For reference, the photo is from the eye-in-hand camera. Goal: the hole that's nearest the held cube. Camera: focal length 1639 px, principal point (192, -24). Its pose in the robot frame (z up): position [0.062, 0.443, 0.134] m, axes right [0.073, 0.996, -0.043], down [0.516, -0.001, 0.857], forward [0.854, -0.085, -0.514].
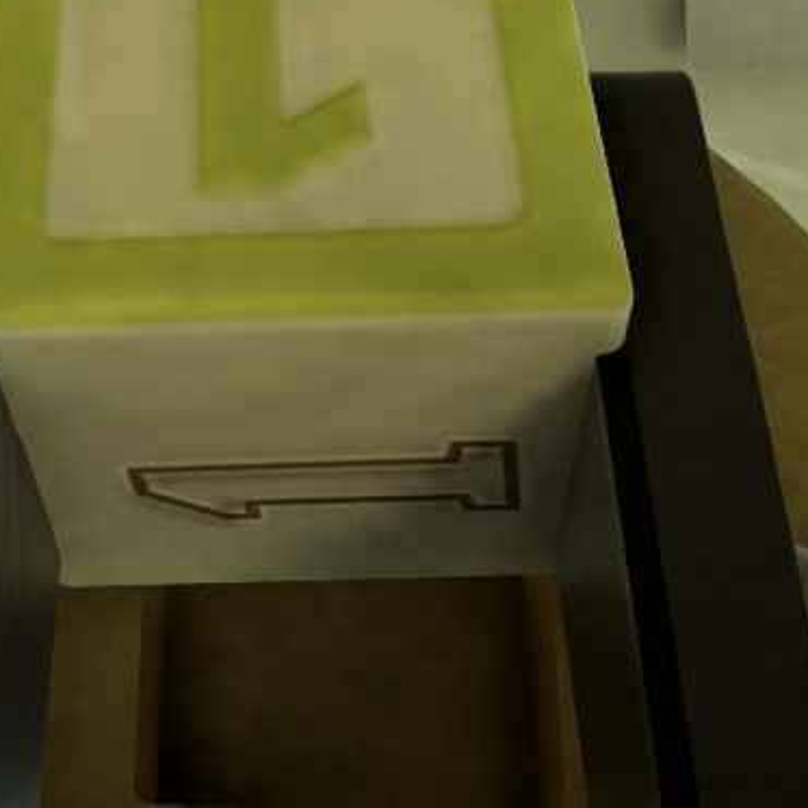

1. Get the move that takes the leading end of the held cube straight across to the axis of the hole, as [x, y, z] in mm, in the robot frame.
[0.0, 2.9, 7.0]
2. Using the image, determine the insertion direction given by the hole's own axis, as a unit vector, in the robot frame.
[1.00, 0.00, 0.00]
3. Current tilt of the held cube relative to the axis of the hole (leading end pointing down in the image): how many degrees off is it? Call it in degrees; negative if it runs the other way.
+11
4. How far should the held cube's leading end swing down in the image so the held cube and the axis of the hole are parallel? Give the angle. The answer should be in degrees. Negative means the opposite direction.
-11
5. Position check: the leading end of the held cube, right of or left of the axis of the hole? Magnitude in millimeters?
3 mm left
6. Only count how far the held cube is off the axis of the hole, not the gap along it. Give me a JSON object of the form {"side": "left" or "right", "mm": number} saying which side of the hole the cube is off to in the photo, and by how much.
{"side": "left", "mm": 3}
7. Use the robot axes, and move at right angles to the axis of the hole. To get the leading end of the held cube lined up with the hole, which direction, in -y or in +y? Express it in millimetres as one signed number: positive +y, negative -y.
+3
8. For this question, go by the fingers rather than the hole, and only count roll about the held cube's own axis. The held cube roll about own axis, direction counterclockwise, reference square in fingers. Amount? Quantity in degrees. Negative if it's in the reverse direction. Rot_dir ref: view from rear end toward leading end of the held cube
+2
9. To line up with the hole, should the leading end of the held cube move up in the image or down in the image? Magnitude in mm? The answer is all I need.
7 mm down
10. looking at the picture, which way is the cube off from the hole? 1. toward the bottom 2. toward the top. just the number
2
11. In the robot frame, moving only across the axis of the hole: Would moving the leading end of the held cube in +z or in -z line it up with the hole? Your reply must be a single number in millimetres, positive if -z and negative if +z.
-7
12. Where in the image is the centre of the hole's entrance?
(345, 578)
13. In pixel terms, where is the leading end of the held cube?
(300, 345)
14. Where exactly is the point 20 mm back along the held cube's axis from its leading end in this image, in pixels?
(292, 155)
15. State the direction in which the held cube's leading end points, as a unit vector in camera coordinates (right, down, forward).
[0.07, 0.67, 0.74]
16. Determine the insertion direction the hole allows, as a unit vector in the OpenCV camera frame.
[0.07, 0.52, 0.85]
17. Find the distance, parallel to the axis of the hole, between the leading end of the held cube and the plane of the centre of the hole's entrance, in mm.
Unclear from nearly end-on: about 29 to 43 mm. A side view would settle it.
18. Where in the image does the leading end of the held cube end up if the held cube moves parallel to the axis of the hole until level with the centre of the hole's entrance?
(308, 485)
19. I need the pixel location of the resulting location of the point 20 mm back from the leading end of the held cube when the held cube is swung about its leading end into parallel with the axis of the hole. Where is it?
(293, 220)
